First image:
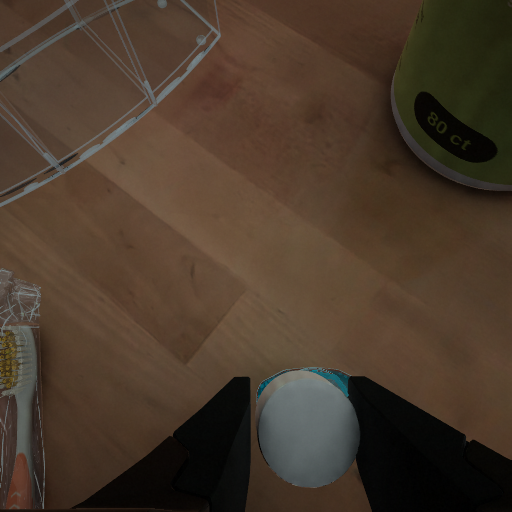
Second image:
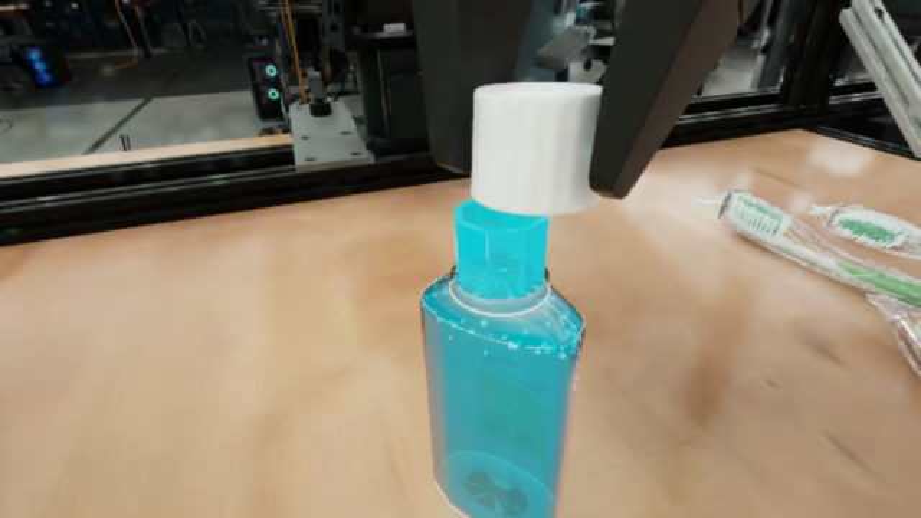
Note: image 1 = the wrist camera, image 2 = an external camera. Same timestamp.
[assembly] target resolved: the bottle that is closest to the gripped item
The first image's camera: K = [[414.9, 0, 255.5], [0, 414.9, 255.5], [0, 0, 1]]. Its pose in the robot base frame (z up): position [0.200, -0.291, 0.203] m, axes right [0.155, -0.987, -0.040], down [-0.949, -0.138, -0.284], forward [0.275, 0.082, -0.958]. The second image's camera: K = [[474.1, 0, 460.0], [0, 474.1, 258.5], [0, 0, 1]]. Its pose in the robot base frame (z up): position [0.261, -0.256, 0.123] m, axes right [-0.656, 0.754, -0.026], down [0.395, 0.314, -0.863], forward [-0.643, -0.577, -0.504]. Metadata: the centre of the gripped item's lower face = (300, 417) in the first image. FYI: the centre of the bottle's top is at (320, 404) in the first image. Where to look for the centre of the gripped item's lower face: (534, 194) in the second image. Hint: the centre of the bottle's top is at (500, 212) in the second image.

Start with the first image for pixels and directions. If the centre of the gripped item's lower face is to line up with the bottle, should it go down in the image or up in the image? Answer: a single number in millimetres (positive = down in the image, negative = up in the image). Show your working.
Leading end at (300, 417), bottle at (320, 404)
Gap along the axis ≈ 3.7 mm
Pushed straight on, it lands at (299, 416)
Its miss has a component of 11.1 px down in the image
Scale that way ≈ 4.04 px/mm
Offset = 11.1 / 4.04 = 2.7 mm
Final answer: -2.7

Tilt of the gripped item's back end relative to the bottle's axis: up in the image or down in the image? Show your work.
Leading end at (300, 417)
10 mm back along its center line: (304, 424)
If it were straight, that would be at (303, 421)
The difference has a component of 3.8 px down in the image
At about 4.65 px/mm, that's 3.8 / 4.65 = 0.8 mm
Its back end leans asin(0.8 / 10) = 5° that way, so its leading end points up in the image
Final answer: Down
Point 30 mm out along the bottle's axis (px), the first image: (336, 414)
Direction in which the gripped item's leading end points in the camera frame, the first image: [0.00, 0.21, 0.98]
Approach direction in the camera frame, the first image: [0.04, 0.28, 0.96]
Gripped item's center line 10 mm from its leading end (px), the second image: (537, 138)
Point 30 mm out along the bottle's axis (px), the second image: (503, 35)
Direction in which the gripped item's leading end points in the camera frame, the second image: [0.01, 0.90, 0.43]
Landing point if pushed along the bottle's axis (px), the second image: (533, 213)
